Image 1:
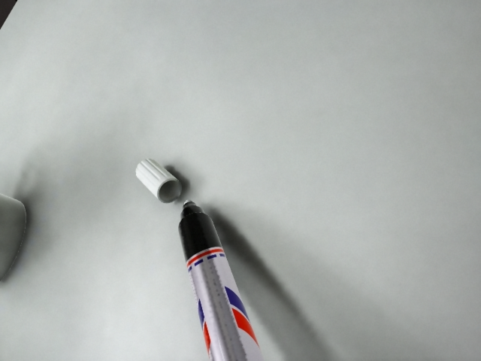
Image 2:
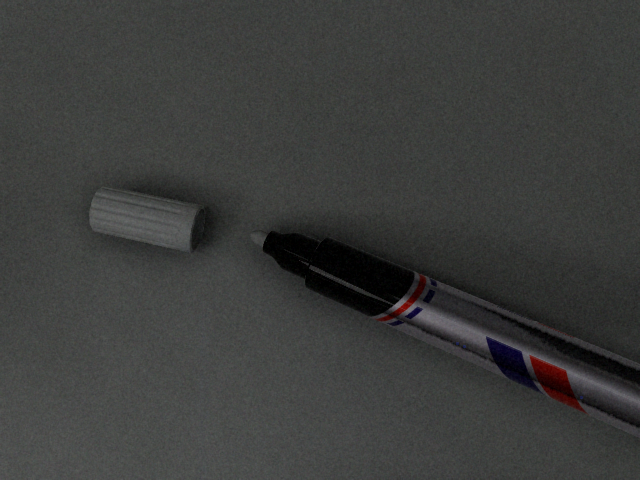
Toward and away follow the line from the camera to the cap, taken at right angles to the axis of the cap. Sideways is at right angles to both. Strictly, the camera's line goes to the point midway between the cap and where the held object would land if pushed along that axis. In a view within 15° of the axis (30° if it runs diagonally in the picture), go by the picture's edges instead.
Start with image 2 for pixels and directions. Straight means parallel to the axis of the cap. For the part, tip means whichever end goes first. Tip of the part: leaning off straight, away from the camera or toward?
Away
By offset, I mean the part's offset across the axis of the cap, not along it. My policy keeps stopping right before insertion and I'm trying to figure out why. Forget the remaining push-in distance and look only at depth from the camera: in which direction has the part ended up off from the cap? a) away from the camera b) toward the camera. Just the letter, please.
a
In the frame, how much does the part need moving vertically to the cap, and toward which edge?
1.8 mm, toward the bottom edge
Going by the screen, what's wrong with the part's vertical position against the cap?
It's high
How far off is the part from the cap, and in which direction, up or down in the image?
1.8 mm up
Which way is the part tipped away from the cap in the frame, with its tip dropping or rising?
rising
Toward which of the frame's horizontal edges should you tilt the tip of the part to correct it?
Toward the bottom edge
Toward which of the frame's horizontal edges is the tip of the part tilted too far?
Toward the top edge
